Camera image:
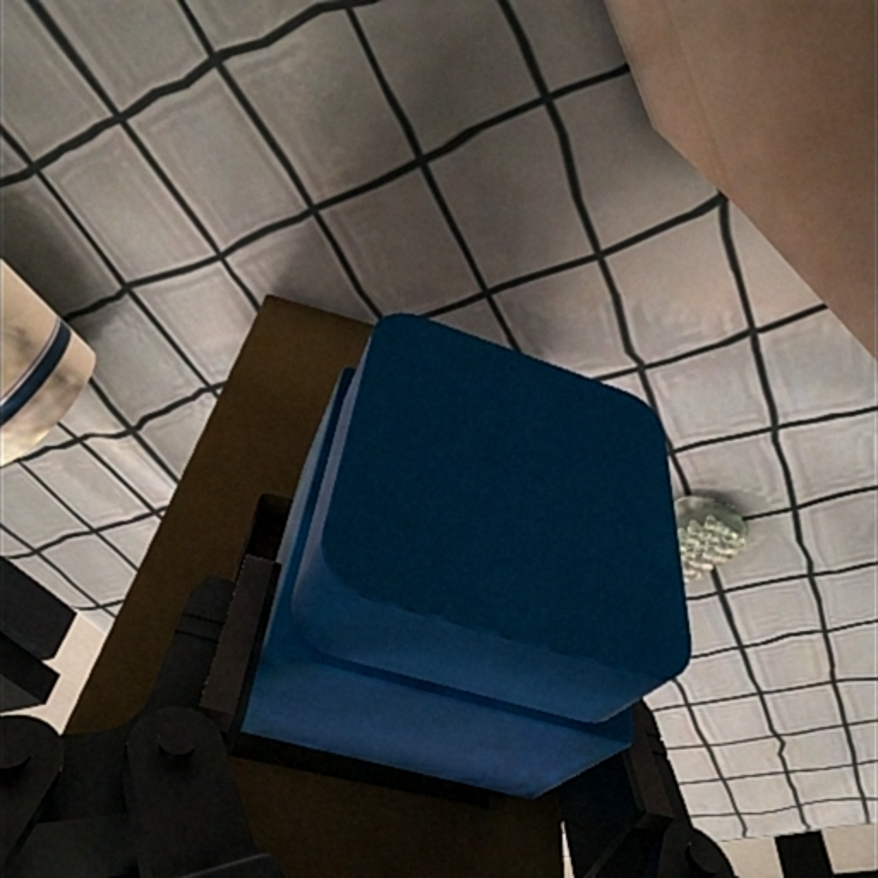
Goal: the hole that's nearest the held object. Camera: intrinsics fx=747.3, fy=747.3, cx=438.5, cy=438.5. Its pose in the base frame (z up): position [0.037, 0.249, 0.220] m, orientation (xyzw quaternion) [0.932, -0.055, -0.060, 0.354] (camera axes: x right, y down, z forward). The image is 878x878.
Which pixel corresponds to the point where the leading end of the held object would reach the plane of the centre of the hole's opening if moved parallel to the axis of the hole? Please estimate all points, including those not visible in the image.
(395, 648)
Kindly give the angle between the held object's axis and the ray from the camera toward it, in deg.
31
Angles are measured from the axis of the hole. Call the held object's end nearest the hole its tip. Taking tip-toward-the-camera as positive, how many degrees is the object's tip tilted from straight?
-5 degrees
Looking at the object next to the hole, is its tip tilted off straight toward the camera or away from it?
Its tip is tilted off away from the camera.
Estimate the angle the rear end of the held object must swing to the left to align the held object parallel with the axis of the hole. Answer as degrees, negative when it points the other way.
+6
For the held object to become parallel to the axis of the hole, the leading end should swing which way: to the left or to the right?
right
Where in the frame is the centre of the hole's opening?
(369, 632)
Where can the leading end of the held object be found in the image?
(410, 618)
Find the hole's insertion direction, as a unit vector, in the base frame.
[-0.42, -0.91, 0.00]
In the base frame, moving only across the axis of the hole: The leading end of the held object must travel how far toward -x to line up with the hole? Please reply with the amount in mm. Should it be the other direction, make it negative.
+6.0
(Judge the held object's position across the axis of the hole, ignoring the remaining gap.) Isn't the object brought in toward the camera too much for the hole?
Yes
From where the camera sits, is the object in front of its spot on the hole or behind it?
in front
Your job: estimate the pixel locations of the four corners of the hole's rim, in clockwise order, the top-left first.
(261, 491), (507, 553), (506, 811), (174, 744)
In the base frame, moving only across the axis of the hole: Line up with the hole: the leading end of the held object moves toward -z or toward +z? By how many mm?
2.5 mm -z
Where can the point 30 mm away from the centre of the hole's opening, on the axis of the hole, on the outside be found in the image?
(402, 556)
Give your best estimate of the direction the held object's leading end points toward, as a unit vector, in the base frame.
[-0.49, -0.86, -0.12]
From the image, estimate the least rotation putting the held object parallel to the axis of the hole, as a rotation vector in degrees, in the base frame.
[-6, 3, 5]
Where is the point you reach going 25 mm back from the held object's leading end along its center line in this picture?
(451, 565)
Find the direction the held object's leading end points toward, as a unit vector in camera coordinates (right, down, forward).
[-0.35, 0.59, 0.72]
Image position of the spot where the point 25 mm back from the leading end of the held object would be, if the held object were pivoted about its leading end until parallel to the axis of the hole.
(443, 550)
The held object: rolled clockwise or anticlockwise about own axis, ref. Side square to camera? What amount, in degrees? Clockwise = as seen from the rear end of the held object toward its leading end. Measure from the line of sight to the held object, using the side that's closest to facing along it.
27° anticlockwise
